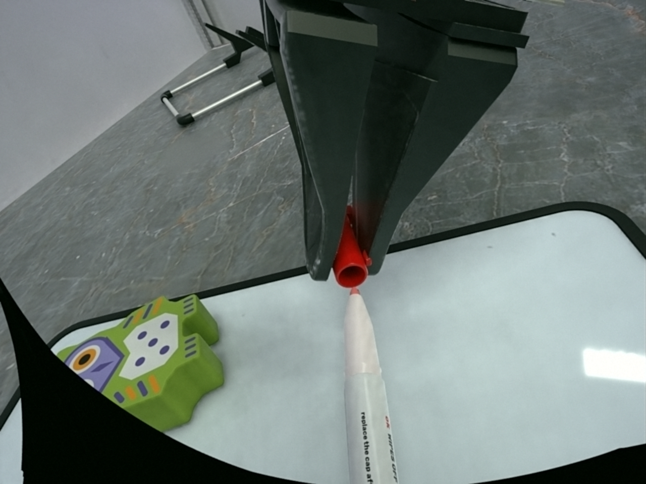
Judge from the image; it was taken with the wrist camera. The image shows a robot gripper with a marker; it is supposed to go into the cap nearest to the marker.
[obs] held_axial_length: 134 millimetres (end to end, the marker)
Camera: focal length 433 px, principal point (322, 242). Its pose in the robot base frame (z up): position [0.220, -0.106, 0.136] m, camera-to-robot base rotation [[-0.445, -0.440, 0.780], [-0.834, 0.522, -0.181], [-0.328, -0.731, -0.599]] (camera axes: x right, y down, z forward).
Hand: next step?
Tilt the marker's rear end 9 deg right, pivoting on its leading end. Move the marker 2.0 mm to the far side. Then push it straight in.
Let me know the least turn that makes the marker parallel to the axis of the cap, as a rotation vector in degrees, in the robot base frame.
[0, 0, 9]
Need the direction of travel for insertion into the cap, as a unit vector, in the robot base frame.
[0.95, -0.31, 0.02]
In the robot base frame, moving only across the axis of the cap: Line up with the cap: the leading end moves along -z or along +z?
-z
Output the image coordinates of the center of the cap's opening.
(351, 276)
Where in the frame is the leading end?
(354, 288)
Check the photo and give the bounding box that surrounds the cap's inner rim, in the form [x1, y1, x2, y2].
[338, 265, 365, 286]
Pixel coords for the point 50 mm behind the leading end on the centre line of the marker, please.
(371, 455)
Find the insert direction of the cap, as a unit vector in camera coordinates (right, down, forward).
[-0.17, -0.59, 0.79]
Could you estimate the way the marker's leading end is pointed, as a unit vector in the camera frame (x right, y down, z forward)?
[-0.02, -0.64, 0.77]
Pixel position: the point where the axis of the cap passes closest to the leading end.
(357, 292)
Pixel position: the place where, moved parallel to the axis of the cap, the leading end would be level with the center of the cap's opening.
(349, 272)
